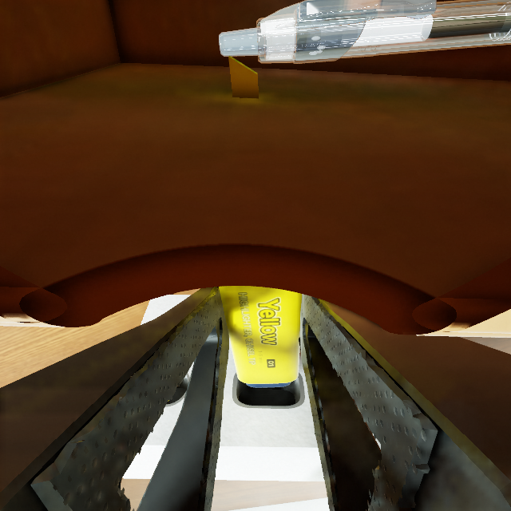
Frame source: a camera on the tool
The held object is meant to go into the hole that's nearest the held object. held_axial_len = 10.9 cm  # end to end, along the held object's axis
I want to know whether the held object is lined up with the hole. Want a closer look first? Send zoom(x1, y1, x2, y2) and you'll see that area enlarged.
zoom(140, 240, 340, 440)
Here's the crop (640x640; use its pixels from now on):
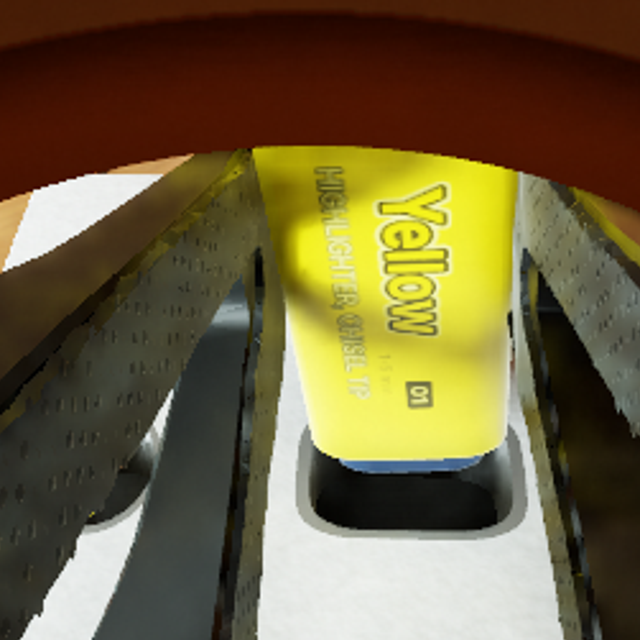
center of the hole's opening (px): [410, 470]
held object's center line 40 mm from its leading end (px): [394, 235]
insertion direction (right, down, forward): [-0.01, 0.78, 0.63]
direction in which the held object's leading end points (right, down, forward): [0.07, 0.78, 0.62]
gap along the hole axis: 1.7 mm
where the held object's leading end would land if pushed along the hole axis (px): [410, 446]
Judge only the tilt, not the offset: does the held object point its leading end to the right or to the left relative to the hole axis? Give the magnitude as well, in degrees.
right, 4.4°
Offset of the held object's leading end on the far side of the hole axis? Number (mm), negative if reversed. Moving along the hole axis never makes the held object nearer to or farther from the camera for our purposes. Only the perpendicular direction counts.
3.1
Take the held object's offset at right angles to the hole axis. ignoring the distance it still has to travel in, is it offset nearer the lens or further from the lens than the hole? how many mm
further from the lens, 3.1 mm
